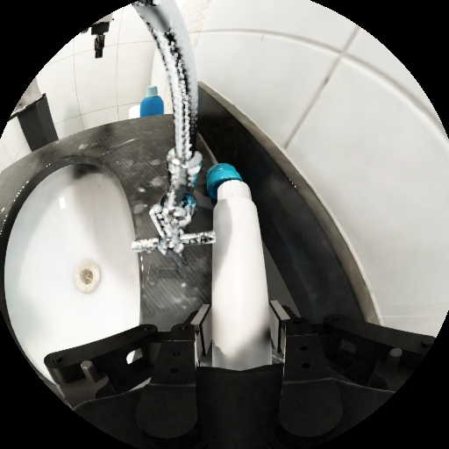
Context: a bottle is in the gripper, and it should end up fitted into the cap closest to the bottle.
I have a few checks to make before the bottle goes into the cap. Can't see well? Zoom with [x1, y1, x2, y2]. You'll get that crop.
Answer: [140, 130, 330, 320]
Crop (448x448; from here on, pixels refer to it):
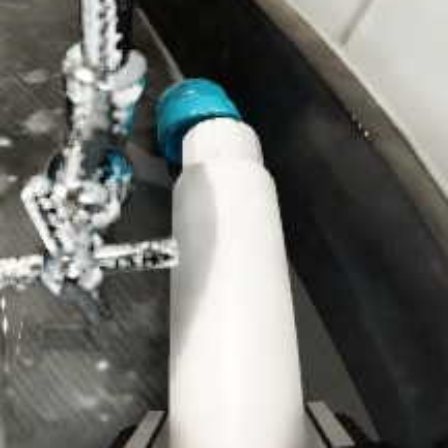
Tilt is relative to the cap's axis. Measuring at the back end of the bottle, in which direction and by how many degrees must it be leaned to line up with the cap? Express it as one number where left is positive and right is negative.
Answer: -11°
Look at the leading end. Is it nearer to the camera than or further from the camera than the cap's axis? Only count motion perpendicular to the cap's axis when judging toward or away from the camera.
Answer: nearer
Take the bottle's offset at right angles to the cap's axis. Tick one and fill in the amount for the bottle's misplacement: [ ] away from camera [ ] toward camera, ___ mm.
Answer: Toward camera, 2.9 mm
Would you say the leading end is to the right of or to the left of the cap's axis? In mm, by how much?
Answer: right, 6.5 mm
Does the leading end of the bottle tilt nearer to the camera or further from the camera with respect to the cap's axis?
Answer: further
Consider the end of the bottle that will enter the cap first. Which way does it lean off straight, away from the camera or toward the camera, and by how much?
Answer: Away from the camera, 9°
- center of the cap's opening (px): x=203, y=141
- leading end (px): x=220, y=146
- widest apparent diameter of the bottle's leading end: 77 px
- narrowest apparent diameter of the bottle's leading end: 53 px
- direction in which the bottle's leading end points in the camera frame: [-0.02, -0.84, 0.55]
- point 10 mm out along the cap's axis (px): x=209, y=159
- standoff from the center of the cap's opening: 7.5 mm
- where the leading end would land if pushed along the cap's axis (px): x=216, y=133
